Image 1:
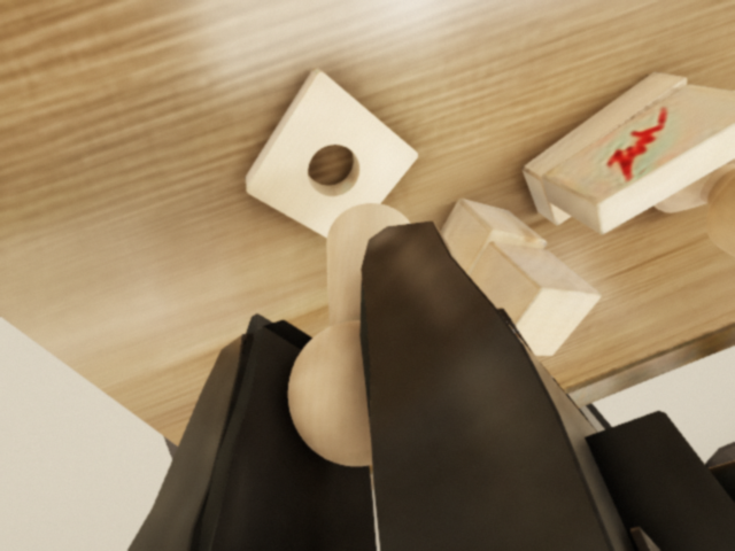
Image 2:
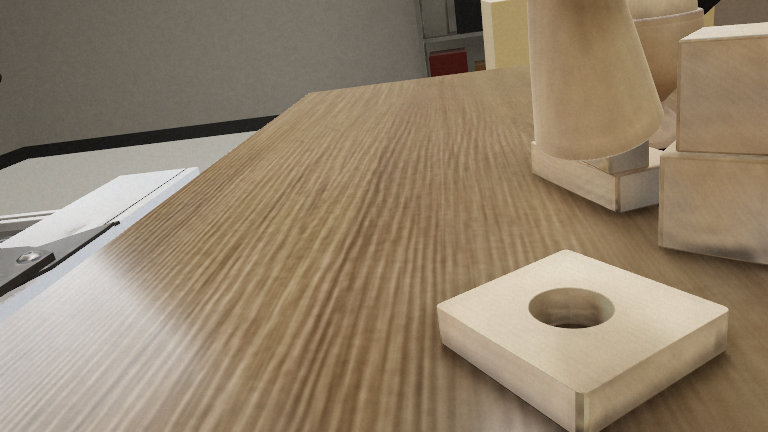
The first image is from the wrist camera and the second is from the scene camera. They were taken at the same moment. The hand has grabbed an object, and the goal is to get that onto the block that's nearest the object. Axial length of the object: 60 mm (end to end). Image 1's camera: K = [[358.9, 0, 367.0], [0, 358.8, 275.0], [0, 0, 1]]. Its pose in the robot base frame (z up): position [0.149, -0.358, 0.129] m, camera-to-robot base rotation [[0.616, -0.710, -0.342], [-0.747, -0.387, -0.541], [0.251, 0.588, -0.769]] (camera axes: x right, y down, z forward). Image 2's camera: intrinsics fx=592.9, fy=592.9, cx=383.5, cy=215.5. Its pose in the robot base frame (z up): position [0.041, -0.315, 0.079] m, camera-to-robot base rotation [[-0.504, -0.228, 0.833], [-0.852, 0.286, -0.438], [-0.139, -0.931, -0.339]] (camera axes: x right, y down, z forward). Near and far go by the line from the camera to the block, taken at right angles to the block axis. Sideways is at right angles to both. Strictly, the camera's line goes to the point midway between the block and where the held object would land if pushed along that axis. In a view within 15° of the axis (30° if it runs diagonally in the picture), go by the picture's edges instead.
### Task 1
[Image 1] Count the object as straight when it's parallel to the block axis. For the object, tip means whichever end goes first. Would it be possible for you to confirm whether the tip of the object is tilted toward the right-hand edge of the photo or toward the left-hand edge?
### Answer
It is tilted toward the right-hand edge.

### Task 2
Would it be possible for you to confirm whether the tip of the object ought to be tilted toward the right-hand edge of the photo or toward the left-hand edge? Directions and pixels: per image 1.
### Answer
It ought to be tilted toward the left-hand edge.

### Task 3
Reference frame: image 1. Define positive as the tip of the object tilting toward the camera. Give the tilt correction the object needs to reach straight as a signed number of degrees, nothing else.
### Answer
14

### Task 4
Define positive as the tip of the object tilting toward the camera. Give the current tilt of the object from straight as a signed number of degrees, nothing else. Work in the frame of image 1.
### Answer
-14

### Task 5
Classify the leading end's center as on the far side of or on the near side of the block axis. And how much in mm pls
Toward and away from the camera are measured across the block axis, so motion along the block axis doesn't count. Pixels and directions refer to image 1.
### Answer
6.2 mm to the far side

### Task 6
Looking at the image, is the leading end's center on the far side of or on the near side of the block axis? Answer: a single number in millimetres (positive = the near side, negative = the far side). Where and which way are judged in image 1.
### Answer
-6.2
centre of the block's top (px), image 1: (334, 173)
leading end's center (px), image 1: (371, 246)
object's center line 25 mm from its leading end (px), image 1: (366, 297)
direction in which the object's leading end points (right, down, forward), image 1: [0.05, -0.50, 0.87]
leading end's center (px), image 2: (596, 126)
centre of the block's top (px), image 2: (572, 306)
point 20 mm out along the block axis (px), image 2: (569, 223)
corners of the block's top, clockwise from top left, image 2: (433, 305), (565, 248), (732, 308), (583, 397)
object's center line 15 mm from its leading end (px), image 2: (583, 57)
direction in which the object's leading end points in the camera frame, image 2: [0.35, 0.77, 0.53]
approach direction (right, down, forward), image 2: [0.14, 0.93, 0.34]
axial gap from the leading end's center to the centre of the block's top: 39.7 mm
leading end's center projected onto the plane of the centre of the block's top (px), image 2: (599, 302)
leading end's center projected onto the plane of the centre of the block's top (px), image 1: (342, 187)

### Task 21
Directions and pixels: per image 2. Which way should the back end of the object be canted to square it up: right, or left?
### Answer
It should be canted right.

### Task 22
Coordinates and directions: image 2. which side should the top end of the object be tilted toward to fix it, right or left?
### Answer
right

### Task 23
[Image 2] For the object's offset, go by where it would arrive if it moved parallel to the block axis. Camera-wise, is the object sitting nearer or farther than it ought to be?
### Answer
farther
